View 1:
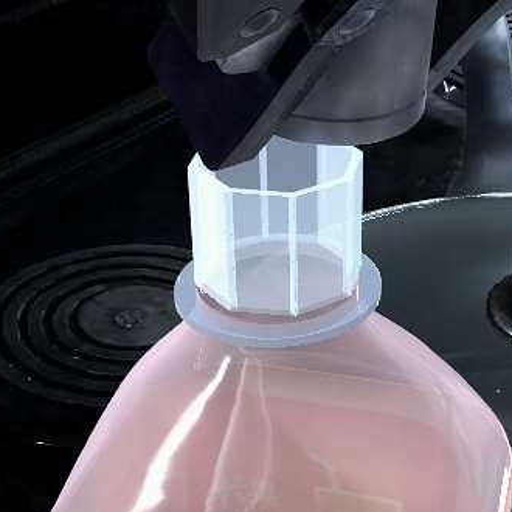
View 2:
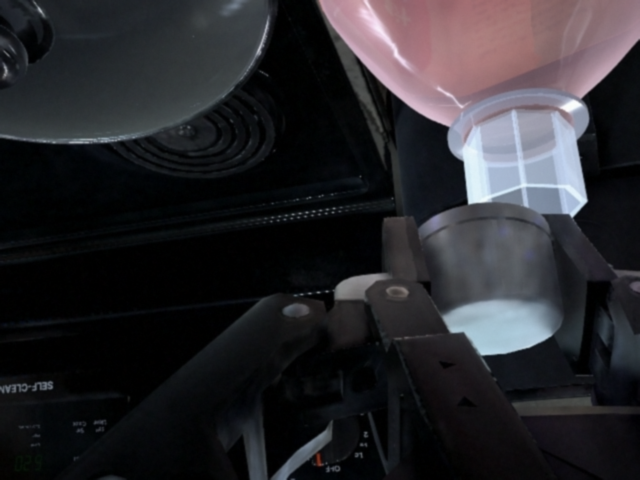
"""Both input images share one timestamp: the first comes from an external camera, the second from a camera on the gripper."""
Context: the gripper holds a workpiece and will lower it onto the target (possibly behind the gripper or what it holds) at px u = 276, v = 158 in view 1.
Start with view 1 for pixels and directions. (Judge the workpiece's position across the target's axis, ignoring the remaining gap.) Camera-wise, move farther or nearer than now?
Nearer
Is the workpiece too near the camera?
No
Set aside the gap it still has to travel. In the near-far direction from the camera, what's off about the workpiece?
It's too far from the camera.
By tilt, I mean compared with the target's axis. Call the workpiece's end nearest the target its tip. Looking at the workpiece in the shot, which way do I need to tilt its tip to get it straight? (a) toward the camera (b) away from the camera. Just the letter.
a
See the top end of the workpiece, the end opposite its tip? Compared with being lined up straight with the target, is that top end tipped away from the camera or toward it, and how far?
Toward the camera, 6 degrees.
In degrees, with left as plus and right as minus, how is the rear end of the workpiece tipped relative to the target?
-6°
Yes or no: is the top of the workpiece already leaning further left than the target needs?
no
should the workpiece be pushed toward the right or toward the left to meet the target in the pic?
toward the left
